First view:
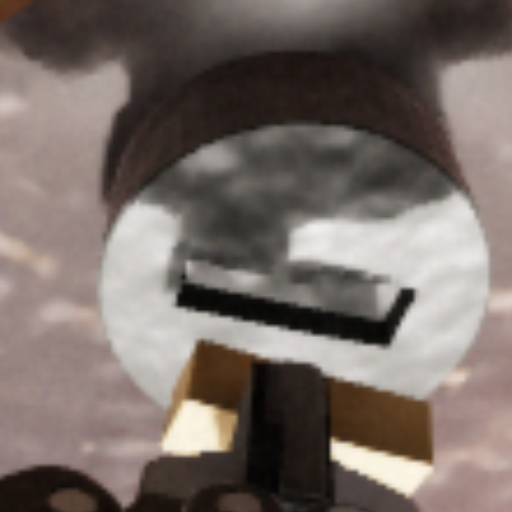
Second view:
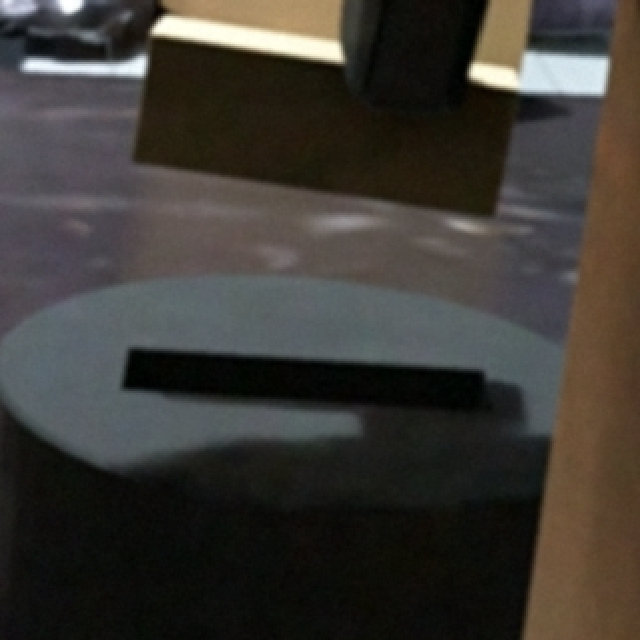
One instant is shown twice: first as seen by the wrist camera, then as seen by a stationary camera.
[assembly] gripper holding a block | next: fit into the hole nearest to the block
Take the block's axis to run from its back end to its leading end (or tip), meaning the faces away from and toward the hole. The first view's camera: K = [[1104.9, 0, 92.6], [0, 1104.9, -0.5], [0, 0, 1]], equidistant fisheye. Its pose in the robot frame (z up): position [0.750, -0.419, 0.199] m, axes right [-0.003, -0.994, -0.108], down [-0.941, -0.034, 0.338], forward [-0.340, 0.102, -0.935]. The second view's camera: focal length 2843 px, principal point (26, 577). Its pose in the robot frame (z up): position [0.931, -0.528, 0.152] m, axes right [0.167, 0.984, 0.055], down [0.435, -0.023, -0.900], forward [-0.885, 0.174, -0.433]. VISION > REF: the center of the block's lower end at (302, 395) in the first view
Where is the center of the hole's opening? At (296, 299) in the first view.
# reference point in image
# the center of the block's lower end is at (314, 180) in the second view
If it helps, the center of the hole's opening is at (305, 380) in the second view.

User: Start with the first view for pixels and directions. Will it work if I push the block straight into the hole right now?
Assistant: Not yet. Swing the block's back end 6 degrees to the right and 4 degrees toward the viewer, pivoting on its leading end. Roll it 3 degrees anticlockwise, as seen from its back end. Shift the block 3.7 mm toward the viewer. Then guide it straight in.
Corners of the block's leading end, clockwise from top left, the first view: (196, 334), (430, 401), (400, 449), (174, 386)
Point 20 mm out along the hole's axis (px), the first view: (301, 367)
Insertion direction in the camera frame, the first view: [0.11, -0.34, 0.93]
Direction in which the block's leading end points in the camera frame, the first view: [0.21, -0.41, 0.89]
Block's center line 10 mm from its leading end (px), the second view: (329, 93)
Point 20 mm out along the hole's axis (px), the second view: (322, 216)
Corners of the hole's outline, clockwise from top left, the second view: (120, 346), (484, 369), (497, 414), (120, 390)
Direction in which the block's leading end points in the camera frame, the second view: [-0.14, 0.93, 0.34]
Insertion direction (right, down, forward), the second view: [-0.06, 0.90, 0.43]
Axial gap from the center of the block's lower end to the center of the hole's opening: 23.1 mm
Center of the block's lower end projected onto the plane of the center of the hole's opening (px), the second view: (294, 368)
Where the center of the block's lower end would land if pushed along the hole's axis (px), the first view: (296, 315)
